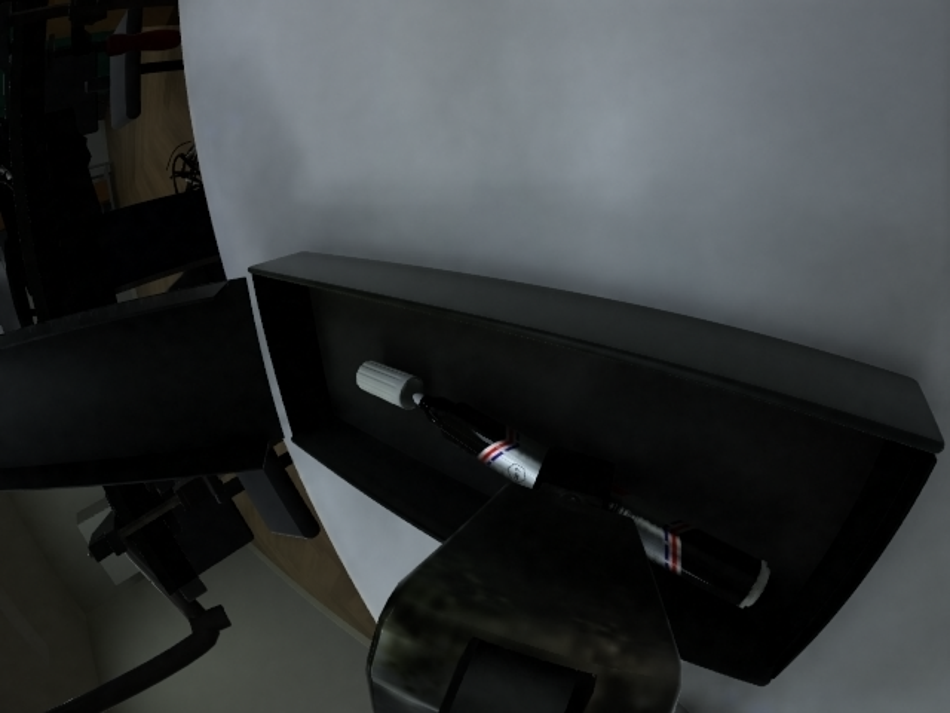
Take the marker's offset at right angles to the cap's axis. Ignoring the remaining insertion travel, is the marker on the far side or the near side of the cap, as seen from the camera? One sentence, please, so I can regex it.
It is on the near side.
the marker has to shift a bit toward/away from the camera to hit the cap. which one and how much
away, 2 mm
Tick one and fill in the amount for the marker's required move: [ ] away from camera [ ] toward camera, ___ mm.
Away from camera, 2 mm
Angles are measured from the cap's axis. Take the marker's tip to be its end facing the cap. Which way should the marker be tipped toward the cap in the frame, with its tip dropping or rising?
dropping
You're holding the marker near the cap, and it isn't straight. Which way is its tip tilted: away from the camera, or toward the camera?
toward
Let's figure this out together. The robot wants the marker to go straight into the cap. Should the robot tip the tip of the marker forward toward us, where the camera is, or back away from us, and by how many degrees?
Back away from us, 4 degrees.
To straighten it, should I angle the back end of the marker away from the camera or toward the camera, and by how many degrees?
Toward the camera, 4 degrees
